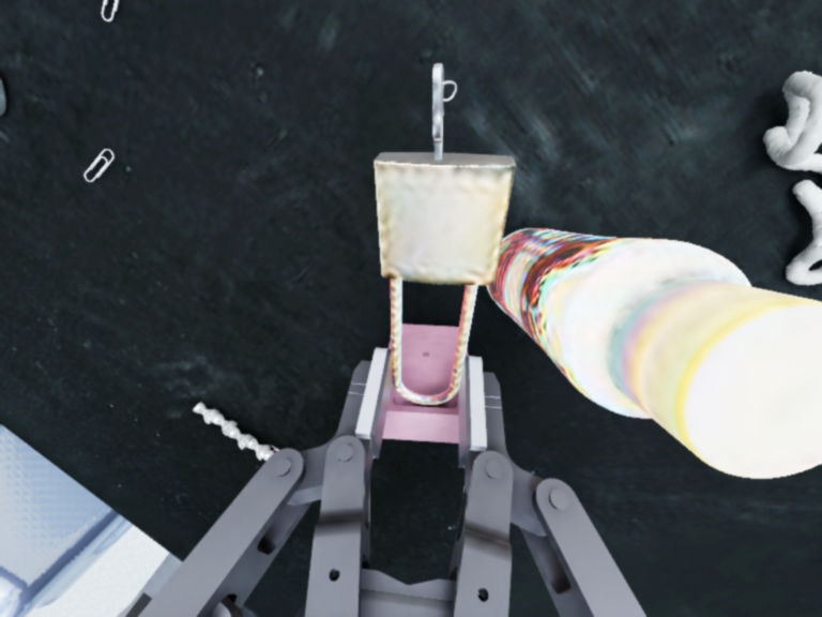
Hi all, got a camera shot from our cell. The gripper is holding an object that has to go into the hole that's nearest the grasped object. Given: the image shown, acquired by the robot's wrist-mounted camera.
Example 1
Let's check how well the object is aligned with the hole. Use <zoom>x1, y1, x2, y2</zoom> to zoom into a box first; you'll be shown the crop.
<zoom>300, 130, 630, 460</zoom>
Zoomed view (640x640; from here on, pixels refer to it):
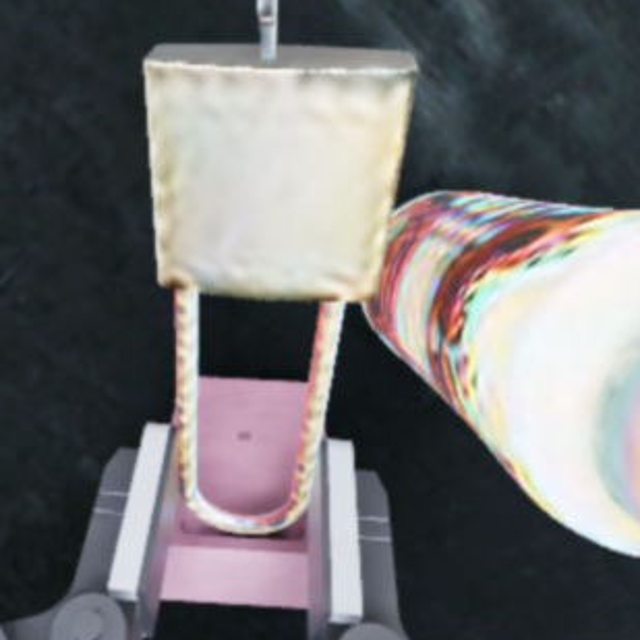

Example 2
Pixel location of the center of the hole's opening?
[242, 529]

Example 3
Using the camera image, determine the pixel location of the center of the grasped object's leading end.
[241, 530]

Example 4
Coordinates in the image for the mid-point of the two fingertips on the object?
[243, 480]

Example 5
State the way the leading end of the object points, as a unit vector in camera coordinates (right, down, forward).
[0.00, 0.79, 0.61]

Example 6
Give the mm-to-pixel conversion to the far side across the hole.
3.0

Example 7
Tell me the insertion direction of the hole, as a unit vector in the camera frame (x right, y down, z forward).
[-0.03, 0.86, 0.52]

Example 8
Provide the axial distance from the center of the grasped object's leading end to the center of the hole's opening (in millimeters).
5.0

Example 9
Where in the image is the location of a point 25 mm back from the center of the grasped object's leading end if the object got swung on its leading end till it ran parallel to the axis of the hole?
[247, 449]

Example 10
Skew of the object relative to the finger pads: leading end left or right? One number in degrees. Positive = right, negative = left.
2

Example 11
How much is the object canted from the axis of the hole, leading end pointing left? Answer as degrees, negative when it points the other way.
-1

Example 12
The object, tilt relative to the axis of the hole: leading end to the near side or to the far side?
far side

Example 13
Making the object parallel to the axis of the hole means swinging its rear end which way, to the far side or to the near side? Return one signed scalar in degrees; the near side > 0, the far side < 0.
-7

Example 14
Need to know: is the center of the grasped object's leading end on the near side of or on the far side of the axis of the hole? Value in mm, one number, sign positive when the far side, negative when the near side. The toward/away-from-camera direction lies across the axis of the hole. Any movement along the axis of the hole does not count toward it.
-4.9

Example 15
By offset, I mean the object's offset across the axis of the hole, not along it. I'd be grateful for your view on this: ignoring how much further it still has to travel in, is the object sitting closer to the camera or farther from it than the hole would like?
closer

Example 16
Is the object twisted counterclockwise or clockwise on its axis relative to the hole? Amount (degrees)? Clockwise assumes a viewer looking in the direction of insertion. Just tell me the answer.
4° clockwise

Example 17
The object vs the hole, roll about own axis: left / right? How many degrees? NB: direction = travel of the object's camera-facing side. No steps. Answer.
4° left

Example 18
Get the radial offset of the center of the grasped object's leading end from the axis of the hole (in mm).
4.9
